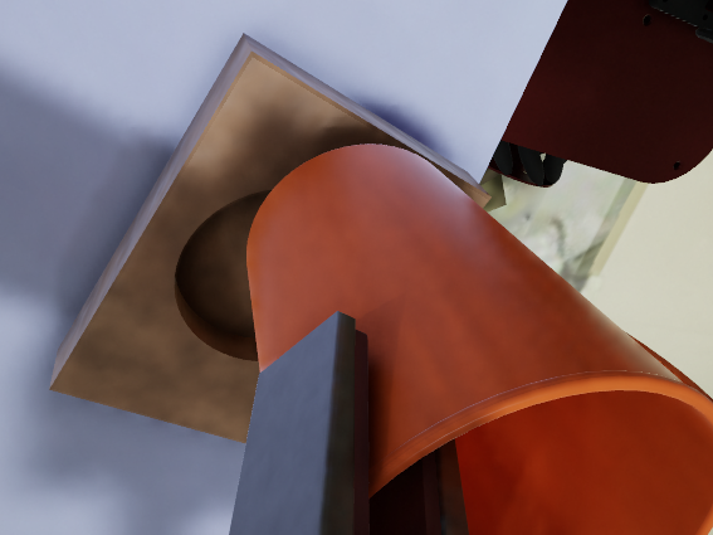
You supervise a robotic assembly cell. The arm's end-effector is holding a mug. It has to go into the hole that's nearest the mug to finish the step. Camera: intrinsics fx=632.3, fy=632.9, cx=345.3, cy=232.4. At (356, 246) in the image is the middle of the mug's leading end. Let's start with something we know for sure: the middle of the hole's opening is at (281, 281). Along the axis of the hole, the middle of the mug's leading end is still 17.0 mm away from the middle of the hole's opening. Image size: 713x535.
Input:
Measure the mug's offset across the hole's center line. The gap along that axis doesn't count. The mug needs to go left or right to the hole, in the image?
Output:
Left

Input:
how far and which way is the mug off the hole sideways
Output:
26.7 mm right

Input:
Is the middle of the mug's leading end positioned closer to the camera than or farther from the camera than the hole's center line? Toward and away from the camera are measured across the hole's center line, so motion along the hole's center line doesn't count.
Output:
Closer

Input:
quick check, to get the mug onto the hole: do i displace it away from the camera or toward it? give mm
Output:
away from the camera, 14.9 mm

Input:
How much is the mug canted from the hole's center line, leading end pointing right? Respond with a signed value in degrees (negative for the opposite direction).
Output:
-1

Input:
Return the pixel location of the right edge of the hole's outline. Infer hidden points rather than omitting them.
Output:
(378, 245)

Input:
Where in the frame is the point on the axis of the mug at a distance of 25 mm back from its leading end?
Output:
(381, 292)

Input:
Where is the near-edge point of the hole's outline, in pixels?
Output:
(245, 196)

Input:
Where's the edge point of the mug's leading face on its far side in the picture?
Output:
(381, 324)

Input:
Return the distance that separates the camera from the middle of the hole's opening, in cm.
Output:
21.8 cm

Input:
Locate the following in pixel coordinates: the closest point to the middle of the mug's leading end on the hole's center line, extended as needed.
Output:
(289, 311)

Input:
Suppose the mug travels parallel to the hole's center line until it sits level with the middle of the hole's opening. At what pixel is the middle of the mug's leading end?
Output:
(343, 219)
